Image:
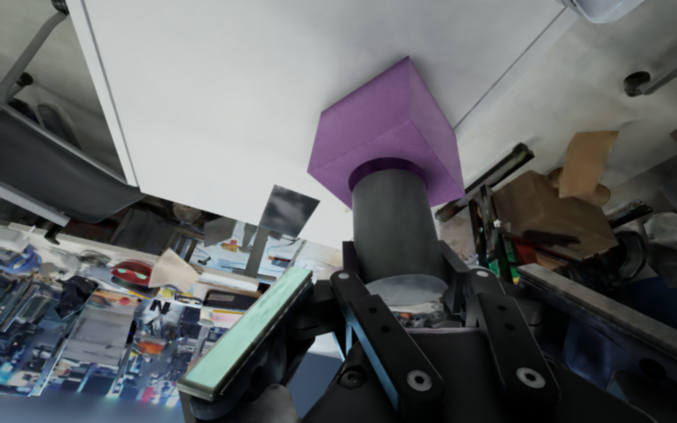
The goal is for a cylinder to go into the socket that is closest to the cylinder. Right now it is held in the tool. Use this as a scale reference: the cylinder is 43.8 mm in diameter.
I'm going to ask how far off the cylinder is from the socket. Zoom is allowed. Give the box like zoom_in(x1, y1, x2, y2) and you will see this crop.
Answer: zoom_in(250, 100, 470, 320)
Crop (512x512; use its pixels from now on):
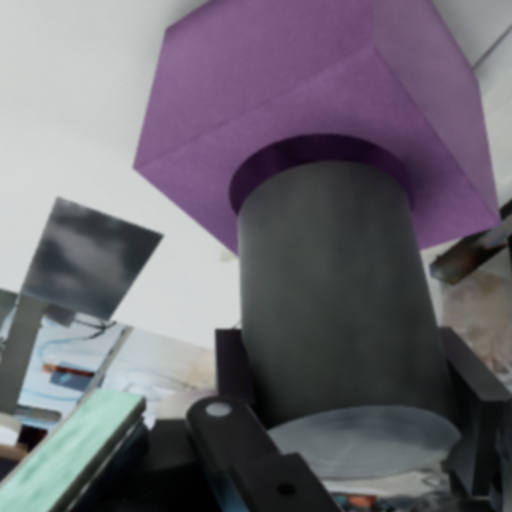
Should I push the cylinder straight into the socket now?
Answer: No. Swing the cylinder's rear end 7.3 degrees left, pivoting on its leading end. Move the cylinder 2.8 mm toward the camera. Then guide it straight in.
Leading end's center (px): (321,217)
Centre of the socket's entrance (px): (320,200)
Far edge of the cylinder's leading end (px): (320,265)
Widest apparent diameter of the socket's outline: 187 px
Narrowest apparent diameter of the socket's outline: 120 px
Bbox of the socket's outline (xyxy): [229, 133, 415, 253]
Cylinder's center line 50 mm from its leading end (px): (346,394)
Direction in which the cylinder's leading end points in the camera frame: [-0.01, -0.81, 0.58]
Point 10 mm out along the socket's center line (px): (319,230)
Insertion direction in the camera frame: [0.12, -0.81, 0.57]
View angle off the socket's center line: 49.6 degrees
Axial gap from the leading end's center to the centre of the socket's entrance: 3.4 mm
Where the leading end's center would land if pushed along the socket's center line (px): (321,206)
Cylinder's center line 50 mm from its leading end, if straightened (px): (316,394)
